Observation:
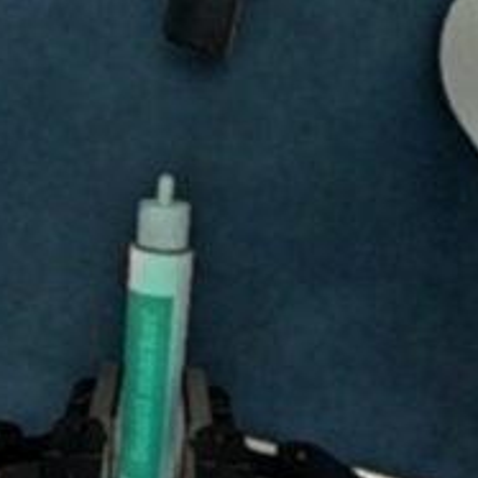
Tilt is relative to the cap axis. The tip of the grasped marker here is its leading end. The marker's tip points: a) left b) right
a

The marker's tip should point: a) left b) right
b

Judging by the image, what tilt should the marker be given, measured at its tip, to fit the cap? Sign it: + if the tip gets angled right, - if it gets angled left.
10°
